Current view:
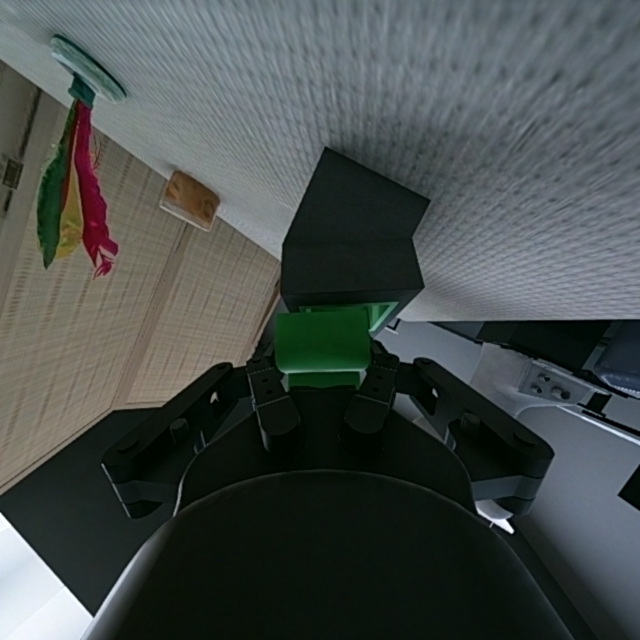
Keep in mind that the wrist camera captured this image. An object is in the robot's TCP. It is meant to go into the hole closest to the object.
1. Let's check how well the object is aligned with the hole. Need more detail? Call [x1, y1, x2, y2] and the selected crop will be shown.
[190, 200, 470, 480]
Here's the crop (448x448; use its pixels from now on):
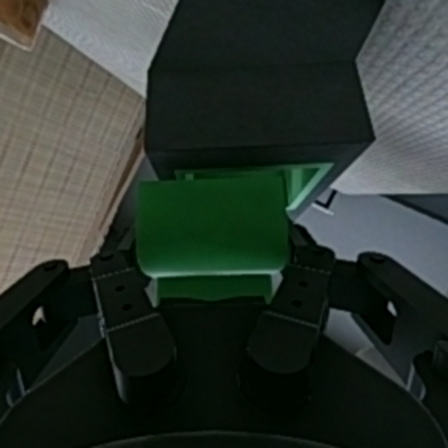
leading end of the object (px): (211, 202)
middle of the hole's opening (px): (246, 193)
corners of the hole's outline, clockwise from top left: (184, 173), (320, 167), (289, 207), (193, 211)
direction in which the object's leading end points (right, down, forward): [-0.02, -0.94, 0.35]
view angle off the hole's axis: 71°
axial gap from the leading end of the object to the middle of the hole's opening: 8 mm
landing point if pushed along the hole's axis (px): (210, 187)
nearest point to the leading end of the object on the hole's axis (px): (247, 207)
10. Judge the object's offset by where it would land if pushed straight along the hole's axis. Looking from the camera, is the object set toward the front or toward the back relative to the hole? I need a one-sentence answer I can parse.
It is set toward the front.
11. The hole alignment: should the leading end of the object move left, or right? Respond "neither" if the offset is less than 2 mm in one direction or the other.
right
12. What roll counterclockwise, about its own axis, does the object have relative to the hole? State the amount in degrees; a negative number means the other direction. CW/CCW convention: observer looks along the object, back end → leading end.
0
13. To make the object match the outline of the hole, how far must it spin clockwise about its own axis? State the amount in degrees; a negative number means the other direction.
0
